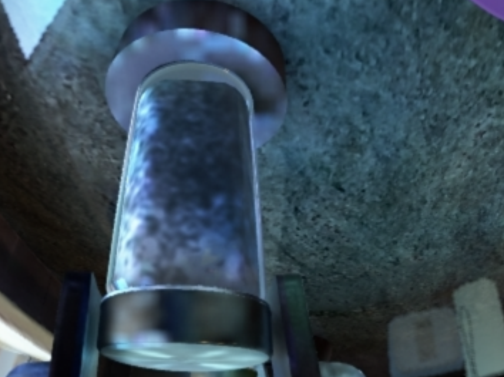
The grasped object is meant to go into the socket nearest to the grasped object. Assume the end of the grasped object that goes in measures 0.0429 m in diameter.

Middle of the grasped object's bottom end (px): (193, 100)
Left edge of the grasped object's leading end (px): (137, 94)
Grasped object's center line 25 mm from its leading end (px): (191, 155)
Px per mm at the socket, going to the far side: 1.8
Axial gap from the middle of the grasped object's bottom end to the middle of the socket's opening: 4.1 mm
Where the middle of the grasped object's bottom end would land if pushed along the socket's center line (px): (195, 92)
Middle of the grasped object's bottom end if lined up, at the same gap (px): (193, 113)
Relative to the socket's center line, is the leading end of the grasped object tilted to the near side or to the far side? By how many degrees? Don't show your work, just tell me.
Near side, 2°
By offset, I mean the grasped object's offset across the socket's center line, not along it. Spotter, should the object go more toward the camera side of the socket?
No
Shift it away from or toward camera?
Away
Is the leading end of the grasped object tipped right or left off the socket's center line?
Left
